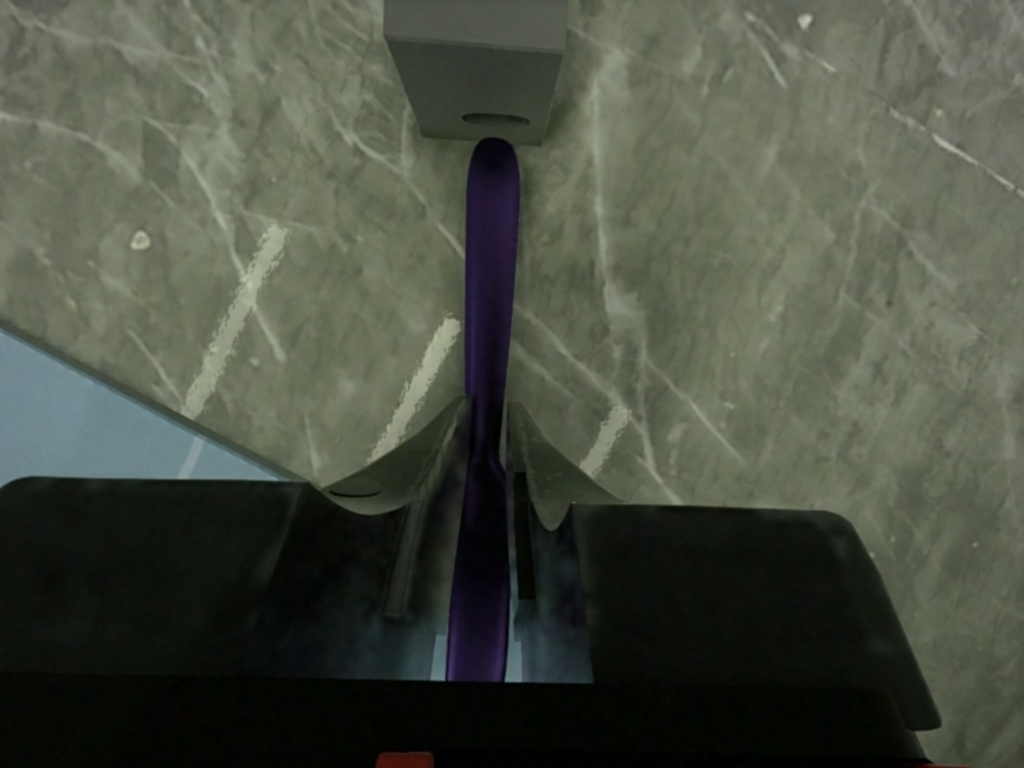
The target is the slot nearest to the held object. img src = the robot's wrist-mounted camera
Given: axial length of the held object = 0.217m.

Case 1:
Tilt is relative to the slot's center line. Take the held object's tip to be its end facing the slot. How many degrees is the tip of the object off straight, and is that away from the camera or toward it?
8°, away from the camera

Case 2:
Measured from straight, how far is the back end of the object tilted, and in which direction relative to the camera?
8°, toward the camera

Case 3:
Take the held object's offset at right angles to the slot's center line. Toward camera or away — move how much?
4.5 mm away from the camera.

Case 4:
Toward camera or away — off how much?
4.5 mm toward the camera.

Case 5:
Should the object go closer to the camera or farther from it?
Farther
